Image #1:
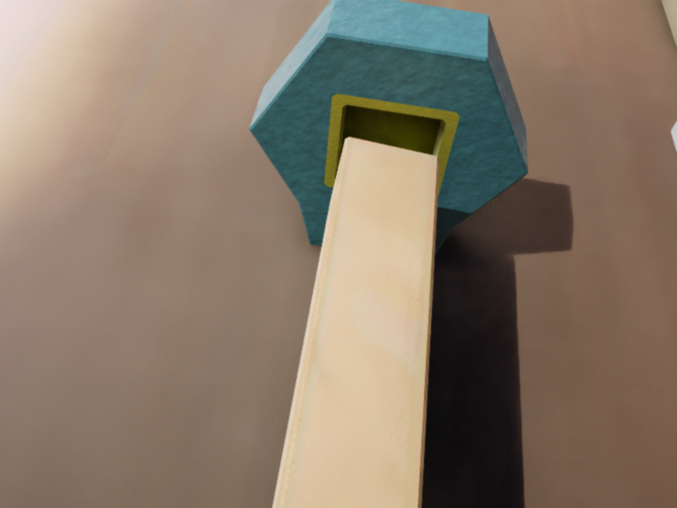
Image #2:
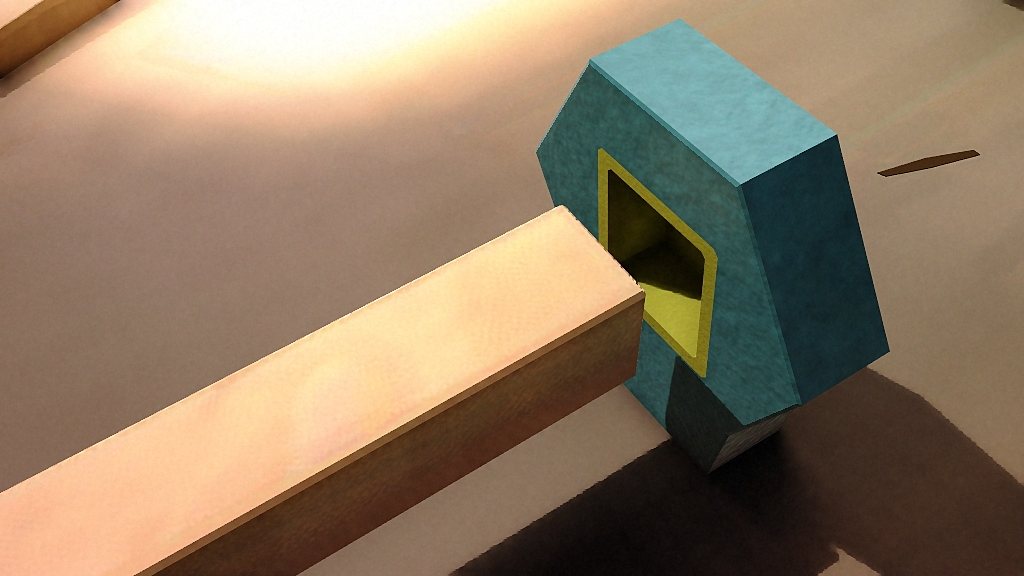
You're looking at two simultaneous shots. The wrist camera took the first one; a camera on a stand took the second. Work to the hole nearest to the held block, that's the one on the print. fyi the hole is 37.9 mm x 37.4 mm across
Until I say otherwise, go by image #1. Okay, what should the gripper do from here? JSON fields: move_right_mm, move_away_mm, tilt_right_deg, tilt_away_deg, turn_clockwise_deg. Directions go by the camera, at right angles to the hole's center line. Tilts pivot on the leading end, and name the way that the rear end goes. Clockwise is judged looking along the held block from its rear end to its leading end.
{"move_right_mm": 0.2, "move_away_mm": 0.3, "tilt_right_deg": -1, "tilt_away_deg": 0, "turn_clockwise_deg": -5}
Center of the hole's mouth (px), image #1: (387, 152)
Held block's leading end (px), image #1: (382, 179)
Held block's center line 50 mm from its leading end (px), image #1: (369, 288)
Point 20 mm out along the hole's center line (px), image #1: (382, 188)
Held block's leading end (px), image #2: (600, 290)
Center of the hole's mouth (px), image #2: (652, 264)
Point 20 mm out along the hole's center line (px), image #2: (585, 299)
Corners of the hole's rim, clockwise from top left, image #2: (607, 166), (705, 255), (695, 360), (607, 272)
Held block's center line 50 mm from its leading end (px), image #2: (424, 387)
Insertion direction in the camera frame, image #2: [0.84, -0.43, 0.33]
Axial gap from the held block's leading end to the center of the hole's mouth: 15.5 mm
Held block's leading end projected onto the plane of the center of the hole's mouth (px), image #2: (651, 263)
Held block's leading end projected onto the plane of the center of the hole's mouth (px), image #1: (387, 151)
